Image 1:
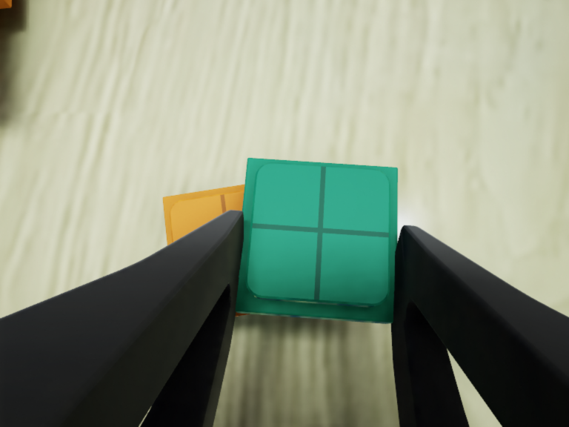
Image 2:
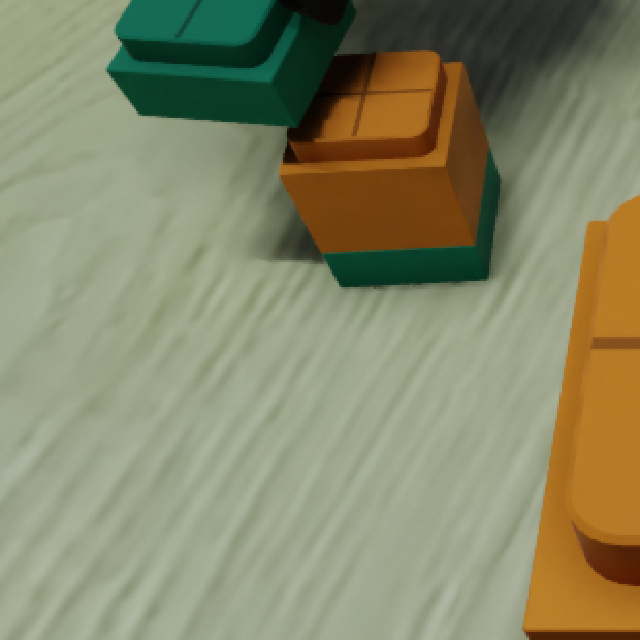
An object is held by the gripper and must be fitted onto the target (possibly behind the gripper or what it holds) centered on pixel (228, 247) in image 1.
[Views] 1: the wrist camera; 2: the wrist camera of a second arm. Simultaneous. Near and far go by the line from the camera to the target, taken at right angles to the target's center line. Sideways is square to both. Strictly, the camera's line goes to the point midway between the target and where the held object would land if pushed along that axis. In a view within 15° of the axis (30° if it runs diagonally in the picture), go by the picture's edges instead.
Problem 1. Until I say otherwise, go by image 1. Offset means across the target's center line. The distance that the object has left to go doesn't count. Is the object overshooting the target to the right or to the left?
right

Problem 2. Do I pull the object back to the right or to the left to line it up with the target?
left

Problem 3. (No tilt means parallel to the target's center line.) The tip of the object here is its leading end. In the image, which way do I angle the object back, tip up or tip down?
Tip up

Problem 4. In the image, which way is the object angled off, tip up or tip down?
Tip down

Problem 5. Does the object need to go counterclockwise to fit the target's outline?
Yes

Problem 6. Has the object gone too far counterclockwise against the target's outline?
No

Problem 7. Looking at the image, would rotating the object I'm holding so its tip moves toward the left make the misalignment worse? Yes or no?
Yes

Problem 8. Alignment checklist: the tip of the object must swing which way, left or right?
right

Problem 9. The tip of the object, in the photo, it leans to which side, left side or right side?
left
